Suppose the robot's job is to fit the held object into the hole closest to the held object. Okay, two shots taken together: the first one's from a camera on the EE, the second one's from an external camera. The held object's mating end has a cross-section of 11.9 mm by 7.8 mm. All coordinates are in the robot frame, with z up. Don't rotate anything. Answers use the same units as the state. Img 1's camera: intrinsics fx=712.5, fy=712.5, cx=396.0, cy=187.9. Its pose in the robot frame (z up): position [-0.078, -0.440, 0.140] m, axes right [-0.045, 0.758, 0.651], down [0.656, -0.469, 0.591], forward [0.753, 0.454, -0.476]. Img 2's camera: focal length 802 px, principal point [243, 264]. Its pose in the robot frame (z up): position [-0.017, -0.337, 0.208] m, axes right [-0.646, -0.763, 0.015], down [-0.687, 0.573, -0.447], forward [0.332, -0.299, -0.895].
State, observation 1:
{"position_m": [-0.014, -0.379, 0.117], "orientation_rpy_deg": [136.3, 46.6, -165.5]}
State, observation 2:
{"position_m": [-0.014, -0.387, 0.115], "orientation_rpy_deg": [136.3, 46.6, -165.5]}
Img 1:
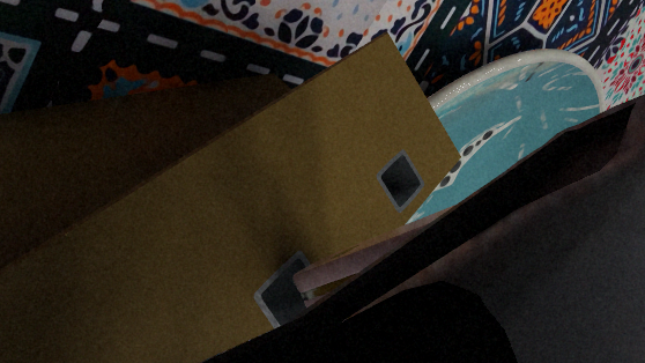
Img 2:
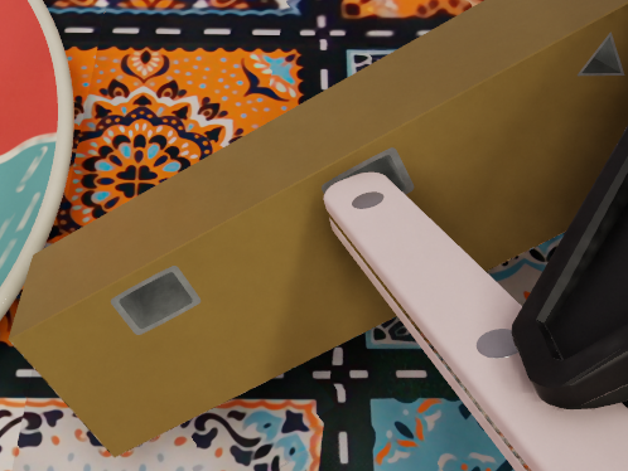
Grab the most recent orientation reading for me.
[136.3, 46.6, -165.5]
